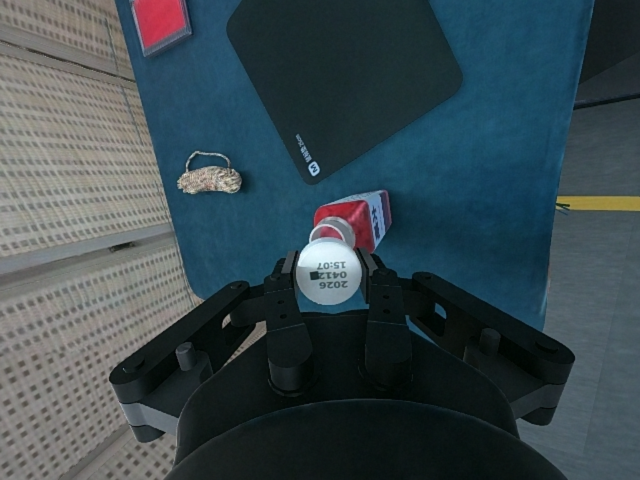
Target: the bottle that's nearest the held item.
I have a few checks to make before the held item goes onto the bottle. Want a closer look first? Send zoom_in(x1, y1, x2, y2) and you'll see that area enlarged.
zoom_in(280, 190, 450, 360)
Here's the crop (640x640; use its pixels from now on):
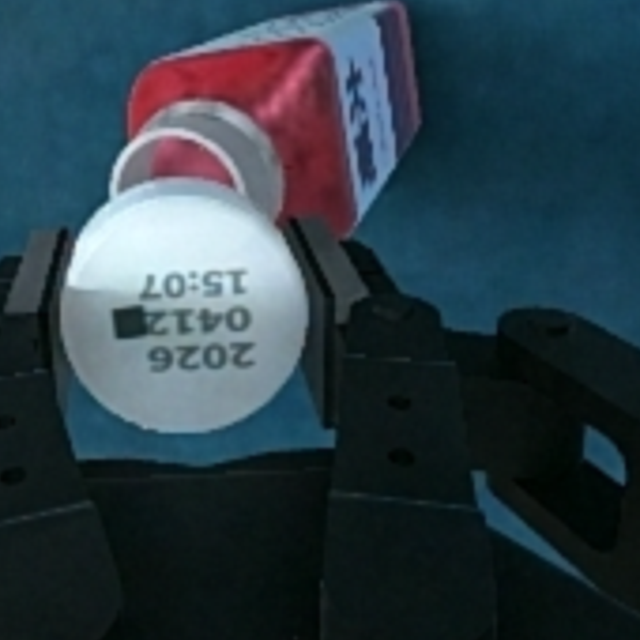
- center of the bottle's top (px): [176, 200]
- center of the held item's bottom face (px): [180, 288]
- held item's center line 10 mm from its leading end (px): [182, 306]
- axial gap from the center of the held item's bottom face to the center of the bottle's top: 42.0 mm
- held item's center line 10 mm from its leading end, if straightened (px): [157, 311]
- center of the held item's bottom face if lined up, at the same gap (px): [89, 265]
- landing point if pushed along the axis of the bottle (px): [253, 217]
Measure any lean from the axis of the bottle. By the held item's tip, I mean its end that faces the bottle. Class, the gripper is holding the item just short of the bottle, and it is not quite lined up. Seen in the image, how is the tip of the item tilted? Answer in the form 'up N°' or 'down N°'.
down 7.6°
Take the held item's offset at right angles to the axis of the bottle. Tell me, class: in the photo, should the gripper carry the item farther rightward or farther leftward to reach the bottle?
It should carry it farther leftward.
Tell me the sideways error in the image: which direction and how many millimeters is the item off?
Right, 18.1 mm
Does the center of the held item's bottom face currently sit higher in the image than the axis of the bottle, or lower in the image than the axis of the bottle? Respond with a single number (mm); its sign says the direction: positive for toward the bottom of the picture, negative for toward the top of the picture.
1.3
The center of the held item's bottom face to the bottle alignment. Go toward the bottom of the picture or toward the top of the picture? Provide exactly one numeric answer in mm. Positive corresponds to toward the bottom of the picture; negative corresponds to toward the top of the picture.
-1.3
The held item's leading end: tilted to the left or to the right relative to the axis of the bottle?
left
